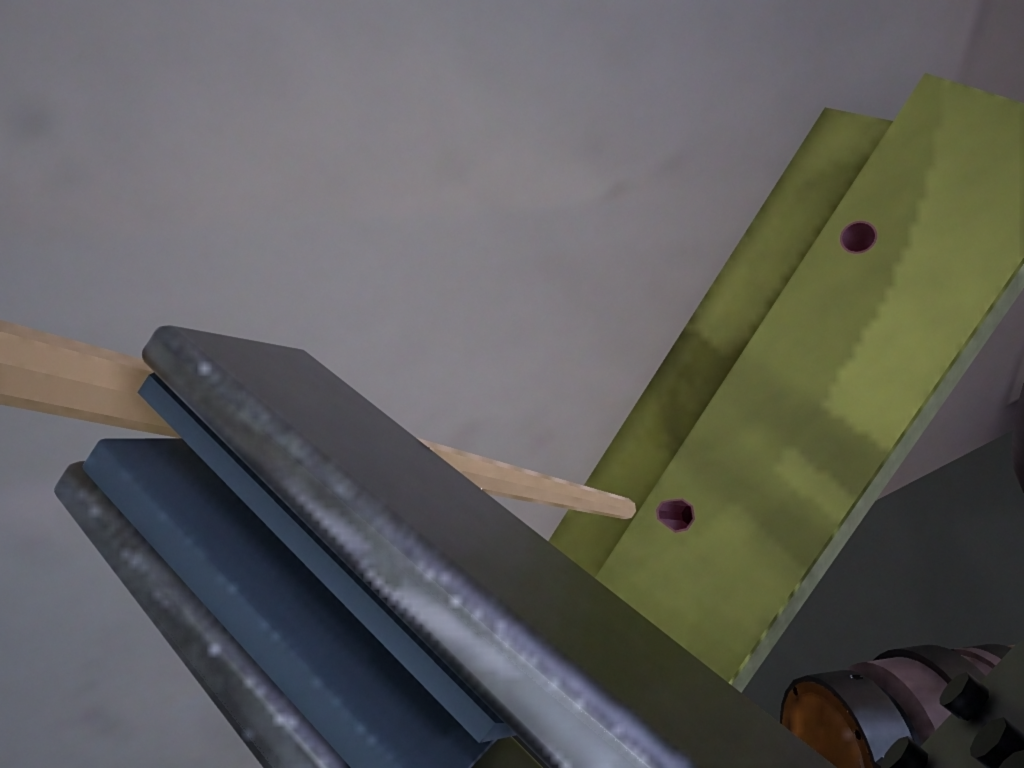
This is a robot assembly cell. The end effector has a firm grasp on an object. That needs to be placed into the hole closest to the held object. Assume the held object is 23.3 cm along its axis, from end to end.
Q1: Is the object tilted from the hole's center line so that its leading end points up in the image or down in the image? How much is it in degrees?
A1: Down, 3 degrees
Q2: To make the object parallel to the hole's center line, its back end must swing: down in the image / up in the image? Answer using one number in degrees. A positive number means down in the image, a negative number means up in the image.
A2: 3
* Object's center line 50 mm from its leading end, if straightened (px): (513, 494)
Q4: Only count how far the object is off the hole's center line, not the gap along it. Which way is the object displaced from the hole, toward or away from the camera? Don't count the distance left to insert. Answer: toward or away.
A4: away
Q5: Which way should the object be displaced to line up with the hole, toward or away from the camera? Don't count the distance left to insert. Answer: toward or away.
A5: toward
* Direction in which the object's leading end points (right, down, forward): [0.53, 0.23, 0.82]
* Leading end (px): (624, 507)
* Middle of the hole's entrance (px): (675, 513)
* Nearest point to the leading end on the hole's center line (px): (646, 510)
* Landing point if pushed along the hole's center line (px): (655, 510)
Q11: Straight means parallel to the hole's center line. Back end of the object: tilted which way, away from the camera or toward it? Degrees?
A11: Away from the camera, 3°
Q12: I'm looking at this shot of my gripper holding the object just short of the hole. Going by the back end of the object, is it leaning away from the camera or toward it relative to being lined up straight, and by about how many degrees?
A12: Away from the camera, 3°
